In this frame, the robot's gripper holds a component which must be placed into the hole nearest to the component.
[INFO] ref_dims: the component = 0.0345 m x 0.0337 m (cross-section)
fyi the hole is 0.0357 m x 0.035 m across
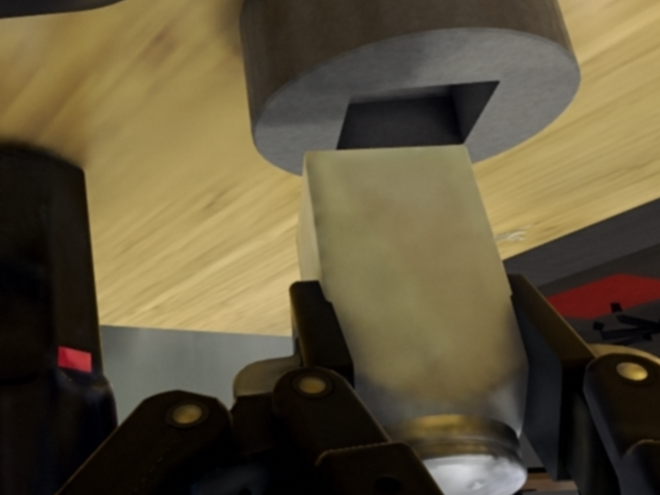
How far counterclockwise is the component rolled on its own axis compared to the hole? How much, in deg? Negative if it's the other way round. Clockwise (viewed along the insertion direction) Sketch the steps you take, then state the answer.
Across its leading end, its midline runs from [299, 198] to [450, 191]
Matched to the hole, that would run from [299, 198] to [450, 190]
So it's rolled about 1° clockwise
Answer: -1
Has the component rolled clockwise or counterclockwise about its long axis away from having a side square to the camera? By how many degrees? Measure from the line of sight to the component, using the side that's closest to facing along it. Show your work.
Across its leading end, its midline runs from [299, 198] to [450, 191]
Square to the camera, that would run from [300, 209] to [452, 180]
So it's rolled about 14° clockwise
Answer: Clockwise, 14°
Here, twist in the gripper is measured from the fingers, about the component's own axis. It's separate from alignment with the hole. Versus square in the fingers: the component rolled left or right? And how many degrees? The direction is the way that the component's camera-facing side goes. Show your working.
Across its leading end, its midline runs from [299, 198] to [450, 191]
Square in the fingers, that would run from [299, 199] to [451, 189]
So it's rolled about 2° right
Answer: Right, 2°
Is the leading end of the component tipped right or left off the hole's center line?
Left
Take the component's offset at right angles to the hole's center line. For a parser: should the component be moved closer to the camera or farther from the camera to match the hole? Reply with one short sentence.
It should be moved farther from the camera.
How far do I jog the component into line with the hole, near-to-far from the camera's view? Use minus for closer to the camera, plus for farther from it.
+17.6 mm
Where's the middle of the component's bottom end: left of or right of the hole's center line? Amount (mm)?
Left, 11.8 mm
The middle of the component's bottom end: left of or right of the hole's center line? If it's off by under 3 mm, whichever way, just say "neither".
Left
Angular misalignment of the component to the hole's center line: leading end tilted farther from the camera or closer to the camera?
Farther
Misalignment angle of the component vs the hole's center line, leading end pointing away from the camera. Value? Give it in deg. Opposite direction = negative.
15
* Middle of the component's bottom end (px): [375, 194]
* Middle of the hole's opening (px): [411, 120]
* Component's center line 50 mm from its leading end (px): [419, 406]
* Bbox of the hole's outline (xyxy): [334, 80, 501, 154]
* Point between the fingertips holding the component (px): [404, 318]
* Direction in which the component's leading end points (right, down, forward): [-0.04, -0.76, 0.65]
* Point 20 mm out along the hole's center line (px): [426, 192]
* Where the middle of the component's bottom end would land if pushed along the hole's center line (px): [357, 98]
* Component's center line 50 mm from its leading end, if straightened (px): [417, 424]
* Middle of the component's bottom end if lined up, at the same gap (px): [431, 211]
